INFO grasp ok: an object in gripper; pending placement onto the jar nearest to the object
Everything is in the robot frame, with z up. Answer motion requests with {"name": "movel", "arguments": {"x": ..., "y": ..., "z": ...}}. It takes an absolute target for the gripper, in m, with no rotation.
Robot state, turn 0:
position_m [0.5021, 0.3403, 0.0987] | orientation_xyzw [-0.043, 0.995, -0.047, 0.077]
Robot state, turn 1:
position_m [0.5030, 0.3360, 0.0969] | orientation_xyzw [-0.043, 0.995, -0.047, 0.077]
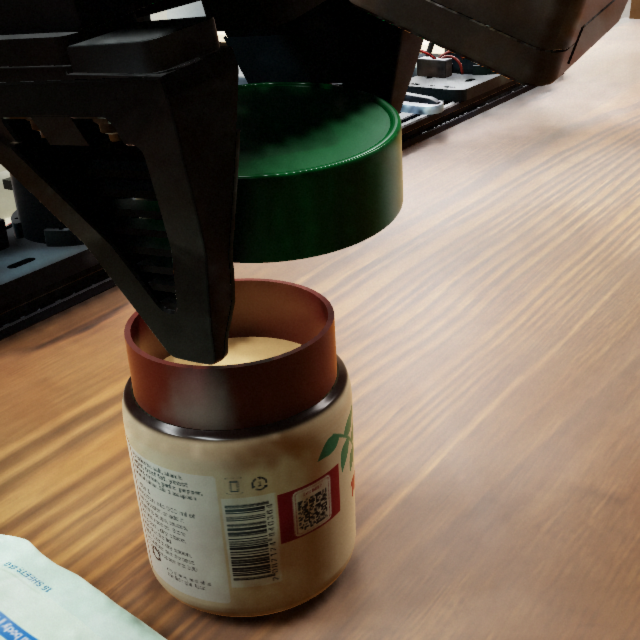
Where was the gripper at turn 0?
[0.5021, 0.3403, 0.0987]

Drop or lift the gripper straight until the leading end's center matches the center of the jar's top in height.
{"name": "movel", "arguments": {"x": 0.5030, "y": 0.3360, "z": 0.0598}}
